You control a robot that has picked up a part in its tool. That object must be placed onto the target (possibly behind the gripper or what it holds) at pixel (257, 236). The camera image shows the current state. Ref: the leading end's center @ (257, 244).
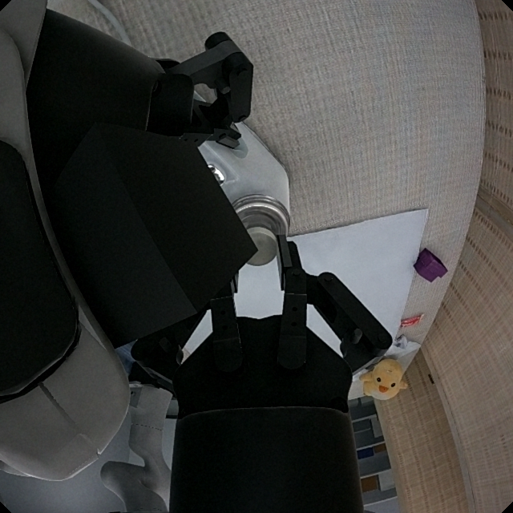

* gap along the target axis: 5 mm
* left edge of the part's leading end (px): (237, 245)
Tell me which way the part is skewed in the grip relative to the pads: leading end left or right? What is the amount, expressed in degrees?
Can't tell exactly from this view: probably between 7.0 deg left and 26.0 deg right. A closer look or another angle would help.
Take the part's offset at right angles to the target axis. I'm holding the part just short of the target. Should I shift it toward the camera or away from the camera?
I should shift it toward the camera.
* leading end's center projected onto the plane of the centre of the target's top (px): (257, 240)
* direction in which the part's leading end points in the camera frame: [-0.01, -0.57, 0.82]
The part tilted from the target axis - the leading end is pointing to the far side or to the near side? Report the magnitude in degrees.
5.7 deg to the far side
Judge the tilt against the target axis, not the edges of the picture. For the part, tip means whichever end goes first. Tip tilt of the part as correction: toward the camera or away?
As correction, the tip should be tilted 5.7° toward the camera.
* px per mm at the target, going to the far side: 1.0
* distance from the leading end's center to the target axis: 4 mm
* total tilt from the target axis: 5.8 deg
